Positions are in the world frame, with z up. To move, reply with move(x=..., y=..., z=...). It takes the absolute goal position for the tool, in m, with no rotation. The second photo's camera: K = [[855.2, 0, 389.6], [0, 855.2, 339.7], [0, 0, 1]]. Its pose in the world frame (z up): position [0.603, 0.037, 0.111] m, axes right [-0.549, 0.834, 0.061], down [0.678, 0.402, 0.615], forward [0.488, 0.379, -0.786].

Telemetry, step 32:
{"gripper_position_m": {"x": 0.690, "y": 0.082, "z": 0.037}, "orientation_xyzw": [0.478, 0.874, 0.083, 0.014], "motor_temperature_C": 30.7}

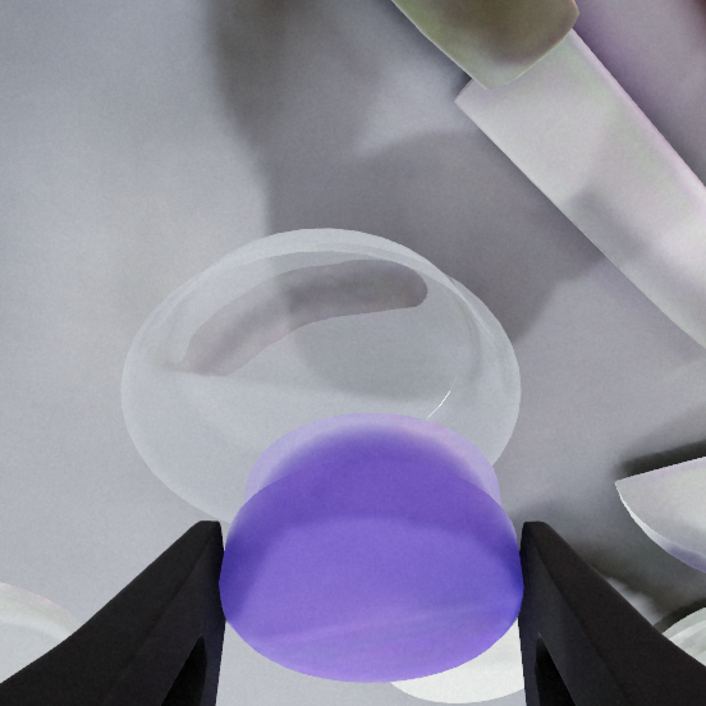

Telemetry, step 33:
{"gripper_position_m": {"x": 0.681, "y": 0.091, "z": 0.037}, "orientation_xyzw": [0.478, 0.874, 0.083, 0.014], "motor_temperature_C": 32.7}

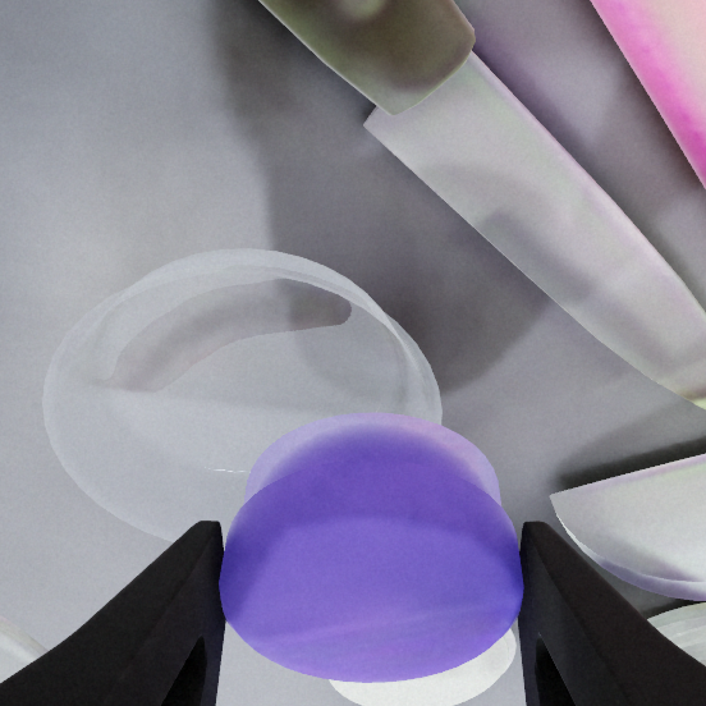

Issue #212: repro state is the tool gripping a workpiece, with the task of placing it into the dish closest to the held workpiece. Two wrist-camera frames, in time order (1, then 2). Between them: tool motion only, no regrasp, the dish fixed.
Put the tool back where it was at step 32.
move(x=0.690, y=0.082, z=0.037)

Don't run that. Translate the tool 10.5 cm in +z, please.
move(x=0.681, y=0.091, z=0.142)
